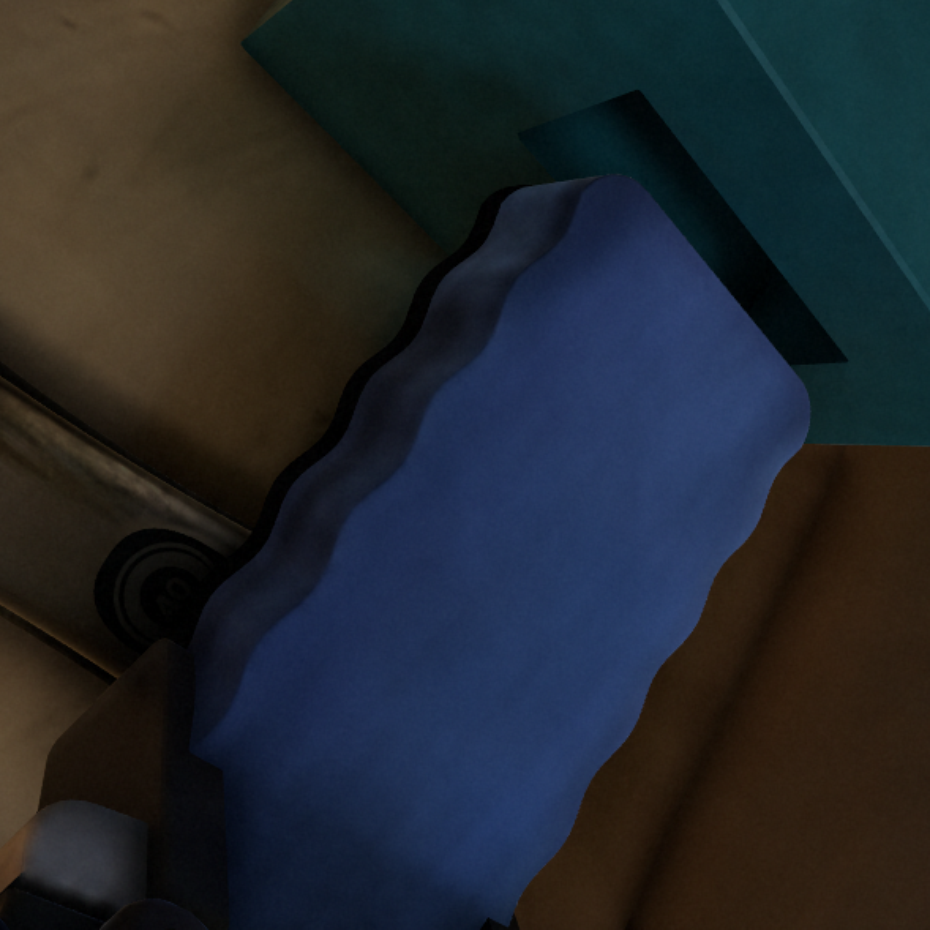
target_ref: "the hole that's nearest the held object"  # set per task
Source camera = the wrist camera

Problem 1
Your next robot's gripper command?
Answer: Tilt the held object's back end 5.0° right and 6.8° closer to the camera, pivoting on its leading end. Move the held object 3.6 mm farther from the camera. Then guide it straight in.
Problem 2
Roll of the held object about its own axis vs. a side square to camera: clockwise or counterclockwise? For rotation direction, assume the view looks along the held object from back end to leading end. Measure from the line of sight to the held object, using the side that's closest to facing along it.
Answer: clockwise
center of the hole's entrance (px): (685, 250)
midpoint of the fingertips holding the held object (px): (280, 778)
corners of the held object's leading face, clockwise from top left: (526, 179), (631, 162), (815, 389), (701, 376)
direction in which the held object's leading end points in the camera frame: [0.56, -0.80, 0.20]
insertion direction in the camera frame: [0.49, -0.81, 0.33]
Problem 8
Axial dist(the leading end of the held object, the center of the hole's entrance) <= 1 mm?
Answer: no
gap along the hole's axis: 8.6 mm
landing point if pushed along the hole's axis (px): (696, 239)
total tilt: 8.5°
